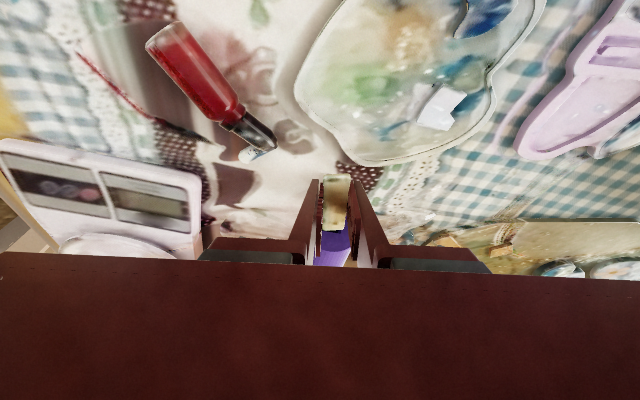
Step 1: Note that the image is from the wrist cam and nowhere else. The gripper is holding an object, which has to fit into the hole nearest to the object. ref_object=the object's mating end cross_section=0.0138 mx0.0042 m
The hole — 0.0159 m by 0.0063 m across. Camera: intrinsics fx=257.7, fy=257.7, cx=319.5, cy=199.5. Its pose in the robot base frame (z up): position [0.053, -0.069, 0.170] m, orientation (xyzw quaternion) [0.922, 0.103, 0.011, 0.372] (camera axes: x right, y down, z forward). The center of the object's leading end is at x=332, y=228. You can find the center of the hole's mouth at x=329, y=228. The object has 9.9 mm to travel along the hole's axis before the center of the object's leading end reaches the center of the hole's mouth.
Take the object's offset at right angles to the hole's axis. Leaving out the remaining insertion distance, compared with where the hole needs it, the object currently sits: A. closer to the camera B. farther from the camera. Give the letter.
A
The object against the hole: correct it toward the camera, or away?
away
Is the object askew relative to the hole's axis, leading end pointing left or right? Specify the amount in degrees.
right, 13°
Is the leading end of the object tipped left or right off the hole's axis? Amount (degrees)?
right, 13°
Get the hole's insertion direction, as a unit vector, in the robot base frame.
[0.00, -1.00, 0.00]
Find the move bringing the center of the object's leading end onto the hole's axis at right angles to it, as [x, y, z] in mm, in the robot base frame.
[0.0, 0.0, -8.6]
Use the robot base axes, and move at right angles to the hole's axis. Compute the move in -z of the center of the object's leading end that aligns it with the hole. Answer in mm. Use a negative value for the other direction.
8.6
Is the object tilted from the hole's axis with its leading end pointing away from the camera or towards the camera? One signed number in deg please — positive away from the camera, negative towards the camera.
-6
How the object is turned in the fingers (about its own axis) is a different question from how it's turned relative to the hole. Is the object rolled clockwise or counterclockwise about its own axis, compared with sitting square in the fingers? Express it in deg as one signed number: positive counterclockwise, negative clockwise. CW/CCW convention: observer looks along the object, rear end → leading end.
3
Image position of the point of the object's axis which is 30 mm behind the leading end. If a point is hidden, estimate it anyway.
x=335, y=187
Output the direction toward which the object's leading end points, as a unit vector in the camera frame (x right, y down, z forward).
[-0.02, 0.82, 0.57]
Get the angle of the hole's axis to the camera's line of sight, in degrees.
41°
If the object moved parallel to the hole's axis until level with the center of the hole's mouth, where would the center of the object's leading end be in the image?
x=329, y=238
